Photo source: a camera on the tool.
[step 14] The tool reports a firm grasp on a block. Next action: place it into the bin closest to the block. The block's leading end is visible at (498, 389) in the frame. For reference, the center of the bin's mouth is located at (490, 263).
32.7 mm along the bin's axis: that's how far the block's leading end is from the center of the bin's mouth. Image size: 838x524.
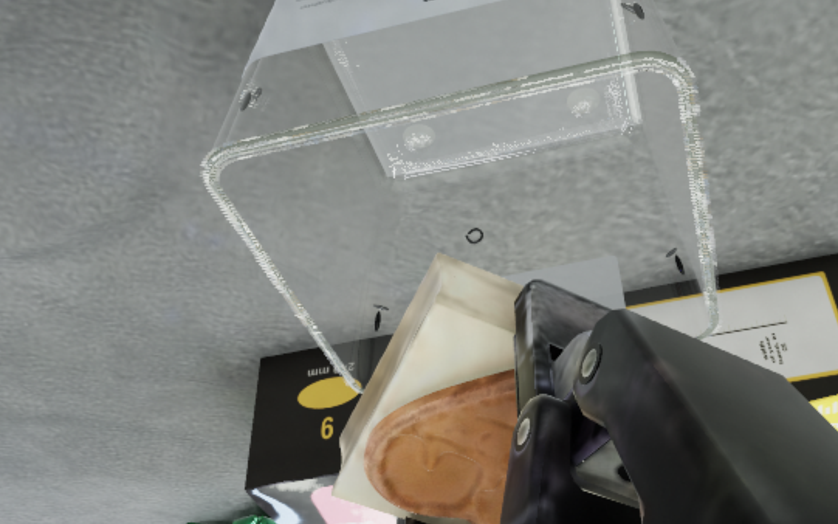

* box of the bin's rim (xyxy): [204, 61, 711, 399]
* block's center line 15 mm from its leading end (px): (501, 438)
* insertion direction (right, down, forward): [-0.05, -0.76, 0.65]
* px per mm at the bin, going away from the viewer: 2.7
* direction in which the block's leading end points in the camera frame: [-0.04, -0.49, 0.87]
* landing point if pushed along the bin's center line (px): (490, 266)
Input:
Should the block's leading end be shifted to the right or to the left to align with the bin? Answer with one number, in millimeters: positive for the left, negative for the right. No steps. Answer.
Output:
-0.2
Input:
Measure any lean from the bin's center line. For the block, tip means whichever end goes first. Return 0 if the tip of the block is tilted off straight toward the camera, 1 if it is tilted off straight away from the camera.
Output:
1
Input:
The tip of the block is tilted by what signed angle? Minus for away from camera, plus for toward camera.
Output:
-20.1°
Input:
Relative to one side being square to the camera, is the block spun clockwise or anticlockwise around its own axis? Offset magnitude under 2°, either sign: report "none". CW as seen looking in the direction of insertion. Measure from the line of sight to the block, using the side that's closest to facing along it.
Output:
clockwise
